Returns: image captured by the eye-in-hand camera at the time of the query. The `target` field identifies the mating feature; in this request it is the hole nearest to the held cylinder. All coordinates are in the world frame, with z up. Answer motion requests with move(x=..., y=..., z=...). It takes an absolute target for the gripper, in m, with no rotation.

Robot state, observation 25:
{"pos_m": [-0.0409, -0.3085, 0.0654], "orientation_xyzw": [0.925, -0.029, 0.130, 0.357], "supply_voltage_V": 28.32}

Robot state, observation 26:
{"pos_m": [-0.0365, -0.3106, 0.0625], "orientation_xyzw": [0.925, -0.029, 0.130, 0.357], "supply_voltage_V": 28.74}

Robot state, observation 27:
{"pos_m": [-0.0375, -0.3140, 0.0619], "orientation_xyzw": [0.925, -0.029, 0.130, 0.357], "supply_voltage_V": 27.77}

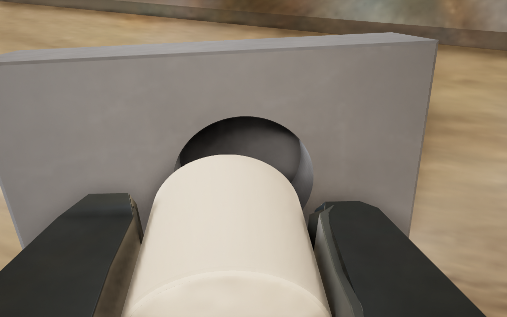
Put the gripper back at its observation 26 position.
move(x=-0.0365, y=-0.3106, z=0.0625)
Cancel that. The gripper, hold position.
move(x=-0.0375, y=-0.3140, z=0.0619)
